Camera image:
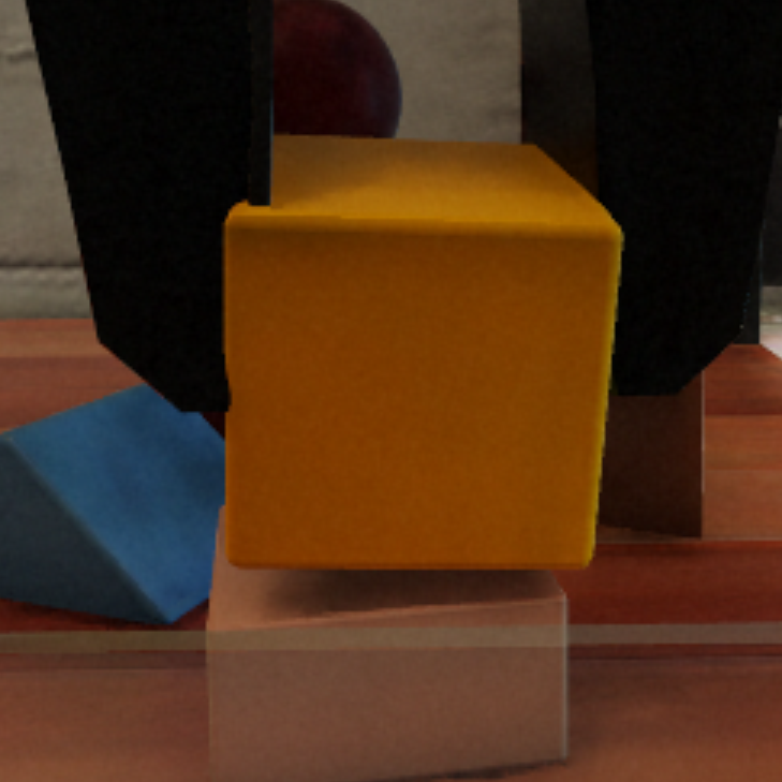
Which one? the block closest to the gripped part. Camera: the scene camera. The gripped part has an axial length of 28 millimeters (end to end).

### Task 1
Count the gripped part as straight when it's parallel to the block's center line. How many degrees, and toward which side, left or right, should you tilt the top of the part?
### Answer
3 degrees, left
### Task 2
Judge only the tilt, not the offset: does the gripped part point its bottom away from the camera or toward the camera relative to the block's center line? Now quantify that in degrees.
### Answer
11° away
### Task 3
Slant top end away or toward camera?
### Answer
away
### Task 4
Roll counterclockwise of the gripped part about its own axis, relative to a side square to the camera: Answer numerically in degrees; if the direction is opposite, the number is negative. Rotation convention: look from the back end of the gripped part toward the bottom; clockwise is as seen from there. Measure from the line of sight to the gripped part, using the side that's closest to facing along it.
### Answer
3
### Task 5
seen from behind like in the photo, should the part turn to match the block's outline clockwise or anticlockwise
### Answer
anticlockwise
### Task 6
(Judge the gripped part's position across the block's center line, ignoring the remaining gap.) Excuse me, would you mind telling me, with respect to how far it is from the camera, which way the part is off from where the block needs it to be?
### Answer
Too near the camera
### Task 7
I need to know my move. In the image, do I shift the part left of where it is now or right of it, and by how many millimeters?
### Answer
Left of it, 2.9 mm
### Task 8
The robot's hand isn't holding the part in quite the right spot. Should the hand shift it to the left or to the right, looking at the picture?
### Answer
It should shift it to the left.
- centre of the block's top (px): [375, 544]
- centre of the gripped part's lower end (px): [406, 484]
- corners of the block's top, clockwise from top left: [218, 503], [499, 483], [571, 595], [203, 627]
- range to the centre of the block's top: 10.8 cm
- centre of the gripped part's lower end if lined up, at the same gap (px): [374, 480]
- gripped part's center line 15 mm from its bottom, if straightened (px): [404, 316]
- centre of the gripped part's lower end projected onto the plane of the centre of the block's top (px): [407, 548]
